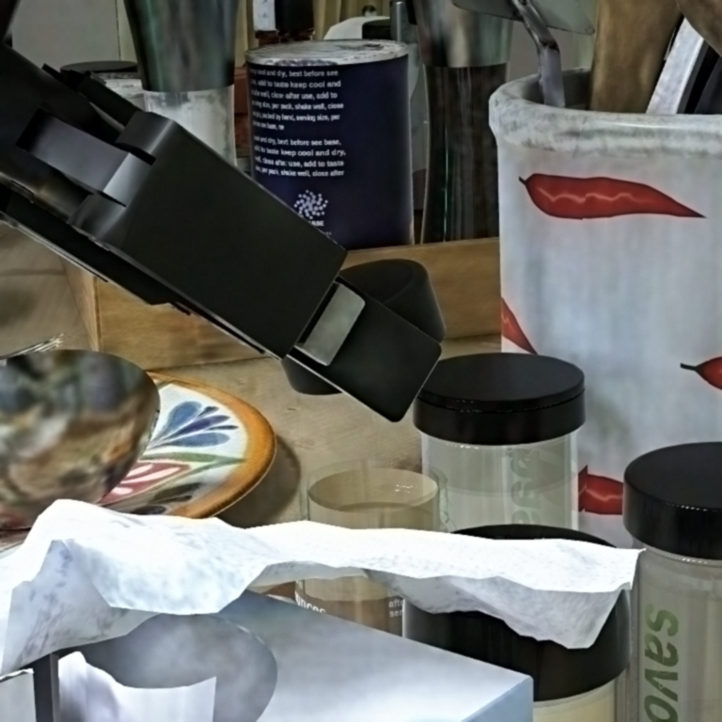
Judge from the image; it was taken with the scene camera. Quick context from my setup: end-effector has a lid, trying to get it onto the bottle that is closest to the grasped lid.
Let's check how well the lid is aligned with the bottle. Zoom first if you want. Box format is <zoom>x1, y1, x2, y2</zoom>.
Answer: <zoom>210, 330, 490, 610</zoom>
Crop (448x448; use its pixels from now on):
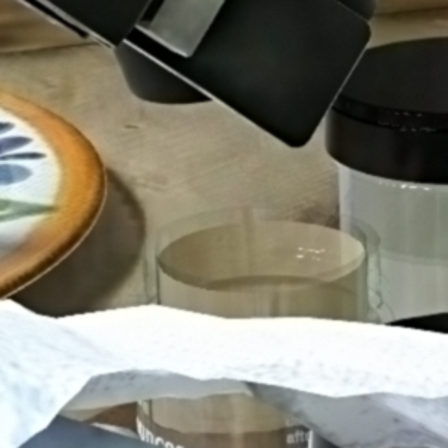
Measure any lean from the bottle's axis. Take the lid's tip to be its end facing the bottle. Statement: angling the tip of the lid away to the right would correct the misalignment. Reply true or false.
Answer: false
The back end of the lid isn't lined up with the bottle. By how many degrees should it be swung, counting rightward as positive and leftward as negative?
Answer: +17°
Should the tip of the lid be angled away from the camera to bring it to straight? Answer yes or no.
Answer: no
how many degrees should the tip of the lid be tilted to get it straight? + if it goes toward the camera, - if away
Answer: +6°
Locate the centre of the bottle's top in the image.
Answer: x=261, y=243
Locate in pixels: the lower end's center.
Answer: x=252, y=40
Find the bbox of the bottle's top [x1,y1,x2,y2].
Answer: [142, 204, 378, 285]
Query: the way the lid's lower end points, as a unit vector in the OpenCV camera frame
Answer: [0.33, 0.87, 0.36]
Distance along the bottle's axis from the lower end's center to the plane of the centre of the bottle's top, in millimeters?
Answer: 33.1 mm
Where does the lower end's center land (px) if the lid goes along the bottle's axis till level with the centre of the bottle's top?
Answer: x=260, y=243
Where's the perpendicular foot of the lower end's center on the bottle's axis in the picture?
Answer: x=253, y=40
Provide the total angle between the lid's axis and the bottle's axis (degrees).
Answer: 18
